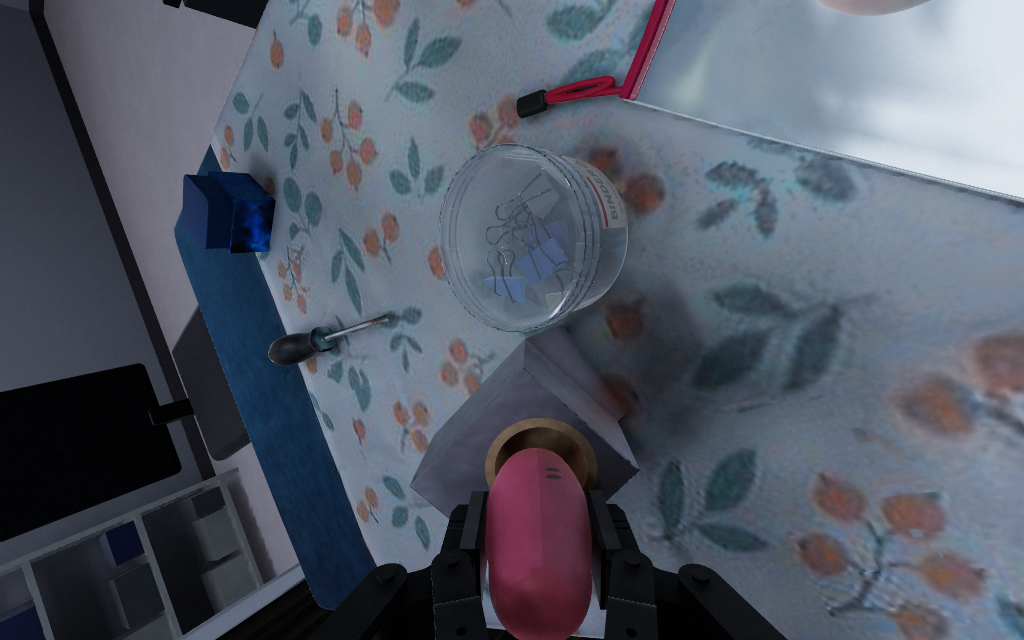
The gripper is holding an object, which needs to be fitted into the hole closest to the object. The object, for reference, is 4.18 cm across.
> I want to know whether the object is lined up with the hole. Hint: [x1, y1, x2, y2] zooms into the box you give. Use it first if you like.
[370, 360, 650, 640]
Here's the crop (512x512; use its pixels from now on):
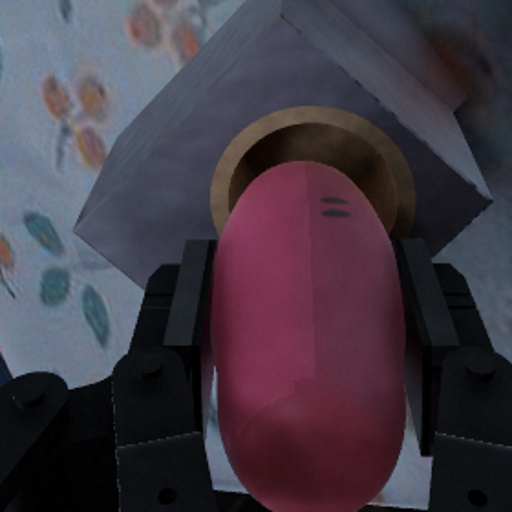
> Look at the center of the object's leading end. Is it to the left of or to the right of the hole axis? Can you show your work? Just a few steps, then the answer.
Leading end at (302, 221), hole at (312, 201)
Gap along the axis ≈ 1.7 mm
Pushed straight in, it lands at (302, 217)
Its miss has a component of 10.5 px to the left
Scale that way ≈ 3.99 px/mm
Offset = 10.5 / 3.99 = 2.6 mm
Answer: left
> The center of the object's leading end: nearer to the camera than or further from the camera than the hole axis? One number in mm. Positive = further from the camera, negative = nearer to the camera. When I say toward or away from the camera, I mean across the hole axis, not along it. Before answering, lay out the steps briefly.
Leading end at (302, 221), hole at (312, 201)
Gap along the axis ≈ 1.7 mm
Pushed straight in, it lands at (302, 217)
Its miss has a component of 15.6 px further from the camera
Scale that way ≈ 3.63 px/mm
Offset = 15.6 / 3.63 = 4.3 mm
Answer: 4.3
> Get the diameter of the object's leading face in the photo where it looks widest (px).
135 px
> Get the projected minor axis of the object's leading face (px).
122 px
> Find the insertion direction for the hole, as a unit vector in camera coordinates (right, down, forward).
[0.04, -0.19, 0.98]
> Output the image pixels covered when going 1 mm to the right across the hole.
4.0
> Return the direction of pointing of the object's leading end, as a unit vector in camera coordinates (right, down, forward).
[0.03, -0.20, 0.98]
